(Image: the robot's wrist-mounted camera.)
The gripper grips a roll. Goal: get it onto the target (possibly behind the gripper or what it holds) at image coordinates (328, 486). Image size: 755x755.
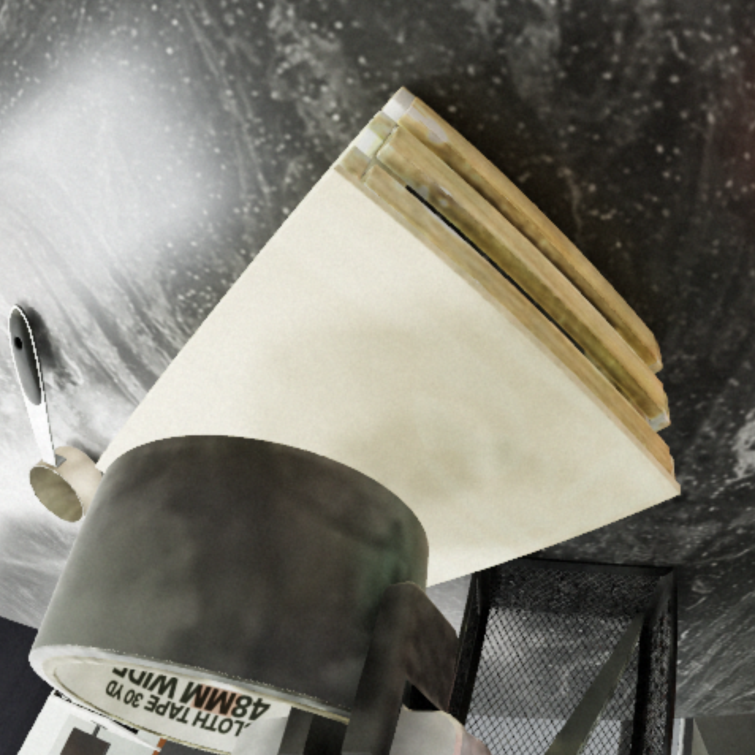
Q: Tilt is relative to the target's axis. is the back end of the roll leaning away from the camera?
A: no

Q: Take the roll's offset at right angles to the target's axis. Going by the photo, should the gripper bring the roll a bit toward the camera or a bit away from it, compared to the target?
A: A bit away from the camera, 1.5 mm.

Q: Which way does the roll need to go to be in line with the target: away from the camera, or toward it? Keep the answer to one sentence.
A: It needs to go away from the camera.

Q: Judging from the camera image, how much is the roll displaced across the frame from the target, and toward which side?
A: 11.3 mm toward the left

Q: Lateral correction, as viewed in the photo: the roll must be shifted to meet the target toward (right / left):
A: Right

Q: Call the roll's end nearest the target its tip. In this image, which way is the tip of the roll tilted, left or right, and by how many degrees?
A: Left, 9 degrees
